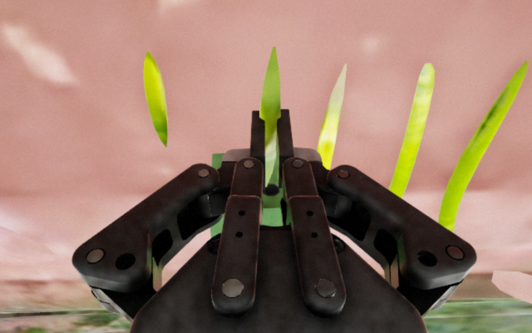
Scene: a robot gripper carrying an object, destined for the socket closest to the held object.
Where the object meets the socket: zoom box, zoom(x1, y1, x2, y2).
zoom(220, 120, 320, 220)
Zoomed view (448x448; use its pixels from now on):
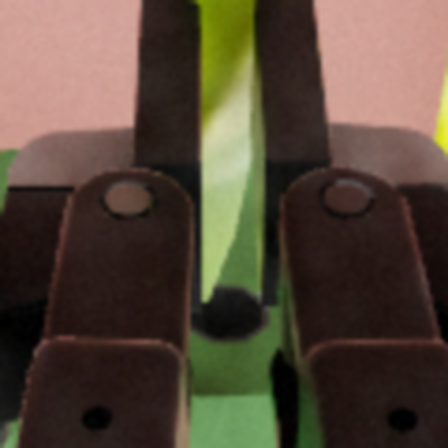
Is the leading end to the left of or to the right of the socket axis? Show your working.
Leading end at x=203, y=300, socket at x=224, y=313
Gap along the axis ≈ 1.9 mm
Pushed straight in, it lands at x=203, y=310
Its miss has a component of 21.1 px to the left
Scale that way ≈ 6.97 px/mm
Offset = 21.1 / 6.97 = 3.0 mm
Final answer: Left
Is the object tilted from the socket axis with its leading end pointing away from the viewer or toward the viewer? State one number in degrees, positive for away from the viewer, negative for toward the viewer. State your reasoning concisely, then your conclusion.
If it were straight, the object would be seen about 50° from end-on
It's seen about 37° from end-on
Its tail end leans 50 - 37 = 13° toward the viewer, so its leading end points away from the viewer
Final answer: 13
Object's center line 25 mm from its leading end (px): x=210, y=184
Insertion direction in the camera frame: [-0.03, 0.80, 0.60]
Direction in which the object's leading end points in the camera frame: [-0.03, 0.65, 0.76]
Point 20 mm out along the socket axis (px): x=229, y=201
